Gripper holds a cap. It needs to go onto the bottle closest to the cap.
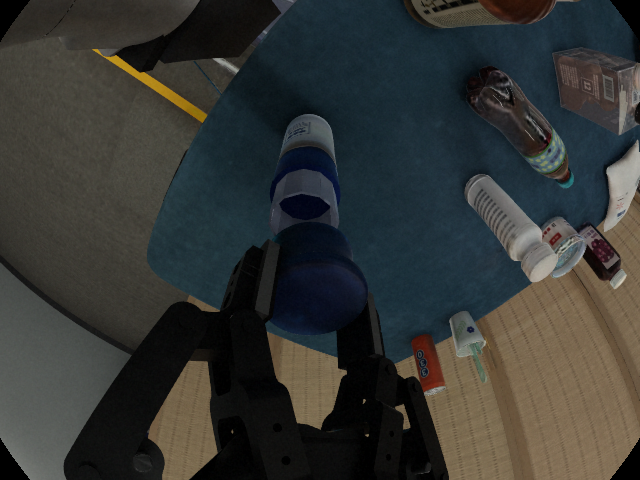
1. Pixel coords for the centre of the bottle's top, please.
(303, 222)

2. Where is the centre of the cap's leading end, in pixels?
(309, 260)

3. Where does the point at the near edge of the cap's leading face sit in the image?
(310, 221)

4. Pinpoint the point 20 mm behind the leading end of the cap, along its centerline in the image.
(312, 285)

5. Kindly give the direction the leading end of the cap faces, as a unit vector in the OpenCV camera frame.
[-0.12, -0.53, 0.84]

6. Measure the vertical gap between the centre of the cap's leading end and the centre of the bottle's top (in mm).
18 mm

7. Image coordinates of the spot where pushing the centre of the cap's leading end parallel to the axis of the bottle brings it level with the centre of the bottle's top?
(309, 238)

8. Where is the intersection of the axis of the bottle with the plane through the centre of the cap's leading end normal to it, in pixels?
(302, 243)

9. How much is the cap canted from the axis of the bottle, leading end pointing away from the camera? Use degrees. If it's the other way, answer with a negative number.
+8

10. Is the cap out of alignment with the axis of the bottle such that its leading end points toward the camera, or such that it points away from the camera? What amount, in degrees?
Away, 8 degrees

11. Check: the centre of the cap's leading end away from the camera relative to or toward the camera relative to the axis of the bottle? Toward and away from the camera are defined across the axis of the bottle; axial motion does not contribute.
Away
